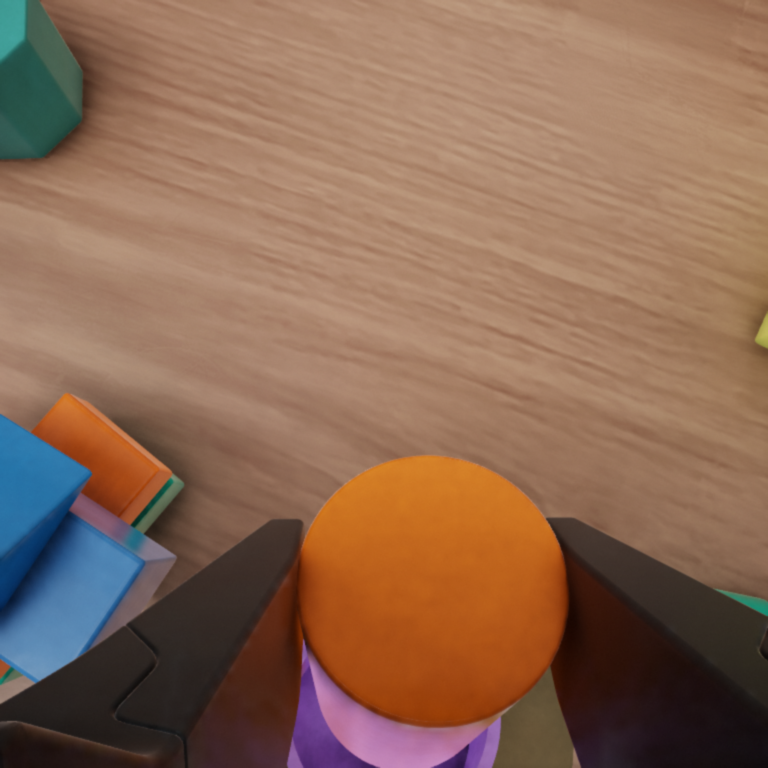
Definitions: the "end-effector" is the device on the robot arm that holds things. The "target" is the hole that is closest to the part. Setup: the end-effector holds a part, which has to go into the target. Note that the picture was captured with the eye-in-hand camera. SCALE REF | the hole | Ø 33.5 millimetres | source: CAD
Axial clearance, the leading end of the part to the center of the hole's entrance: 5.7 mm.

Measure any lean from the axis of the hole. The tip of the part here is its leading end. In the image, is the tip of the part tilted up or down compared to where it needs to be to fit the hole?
up
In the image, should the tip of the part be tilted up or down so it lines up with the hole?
down
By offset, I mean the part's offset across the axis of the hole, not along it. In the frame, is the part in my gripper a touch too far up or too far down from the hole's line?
up
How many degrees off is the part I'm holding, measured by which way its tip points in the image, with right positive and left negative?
5.3°
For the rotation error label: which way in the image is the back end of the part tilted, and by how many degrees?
Left, 5.3°
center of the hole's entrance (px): [390, 710]
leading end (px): [403, 676]
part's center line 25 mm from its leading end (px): [412, 646]
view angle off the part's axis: 9.7°
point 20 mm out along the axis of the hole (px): [408, 685]
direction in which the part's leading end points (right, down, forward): [-0.03, 0.46, 0.89]
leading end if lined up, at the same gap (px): [394, 704]
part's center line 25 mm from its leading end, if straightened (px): [429, 637]
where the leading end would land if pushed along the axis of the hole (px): [398, 683]
